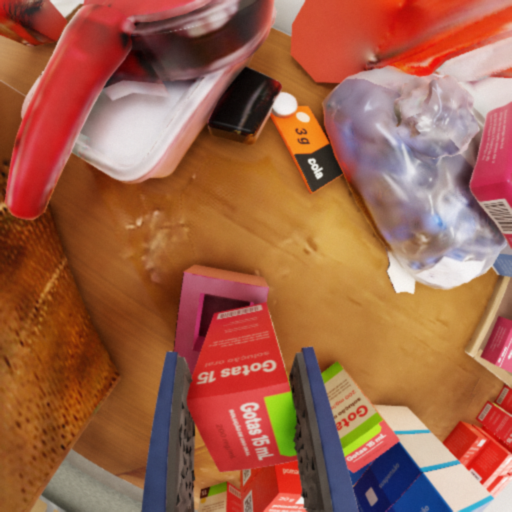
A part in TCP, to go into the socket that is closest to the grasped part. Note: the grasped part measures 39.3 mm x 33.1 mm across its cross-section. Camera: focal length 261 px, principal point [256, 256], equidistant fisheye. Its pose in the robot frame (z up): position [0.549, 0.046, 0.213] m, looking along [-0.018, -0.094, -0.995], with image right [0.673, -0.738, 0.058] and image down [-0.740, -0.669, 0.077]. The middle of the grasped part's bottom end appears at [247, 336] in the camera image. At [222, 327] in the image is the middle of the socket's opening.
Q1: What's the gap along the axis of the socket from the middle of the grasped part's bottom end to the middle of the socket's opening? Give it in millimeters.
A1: 1.5 mm

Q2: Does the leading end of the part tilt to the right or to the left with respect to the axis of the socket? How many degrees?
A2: right, 1°

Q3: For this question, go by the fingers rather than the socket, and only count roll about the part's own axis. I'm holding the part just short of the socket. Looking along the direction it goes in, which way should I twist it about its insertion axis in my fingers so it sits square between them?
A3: Clockwise

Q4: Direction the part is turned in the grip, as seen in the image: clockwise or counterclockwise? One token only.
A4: counterclockwise

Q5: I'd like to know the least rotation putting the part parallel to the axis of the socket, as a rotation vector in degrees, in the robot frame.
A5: [0, 2, 0]

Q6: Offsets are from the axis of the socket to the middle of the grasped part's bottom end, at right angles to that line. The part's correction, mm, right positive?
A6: -16.1 mm

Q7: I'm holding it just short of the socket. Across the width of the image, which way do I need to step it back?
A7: To the left.

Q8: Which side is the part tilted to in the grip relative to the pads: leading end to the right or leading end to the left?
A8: right

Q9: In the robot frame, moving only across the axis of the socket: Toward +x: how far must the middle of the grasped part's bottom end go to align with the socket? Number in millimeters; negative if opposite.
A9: -6.7

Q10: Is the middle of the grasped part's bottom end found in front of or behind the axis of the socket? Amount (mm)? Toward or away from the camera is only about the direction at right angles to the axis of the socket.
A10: behind, 4.1 mm

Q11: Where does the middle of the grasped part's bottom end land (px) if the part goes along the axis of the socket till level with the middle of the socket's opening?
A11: [247, 335]

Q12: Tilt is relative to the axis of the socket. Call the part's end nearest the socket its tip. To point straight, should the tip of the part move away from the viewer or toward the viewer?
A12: away

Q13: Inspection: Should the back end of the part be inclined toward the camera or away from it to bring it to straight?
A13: The back end should be inclined 2° toward the camera.

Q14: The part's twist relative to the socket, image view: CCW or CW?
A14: CCW

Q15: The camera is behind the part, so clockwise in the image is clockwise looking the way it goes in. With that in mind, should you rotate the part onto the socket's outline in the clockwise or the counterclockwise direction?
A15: Rotate it in the clockwise direction.

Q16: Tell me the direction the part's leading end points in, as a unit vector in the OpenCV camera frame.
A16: [-0.04, -0.10, 0.99]

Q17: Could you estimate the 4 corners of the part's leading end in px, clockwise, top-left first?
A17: [213, 312], [266, 301], [278, 356], [229, 366]

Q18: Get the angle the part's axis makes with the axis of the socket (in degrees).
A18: 2°
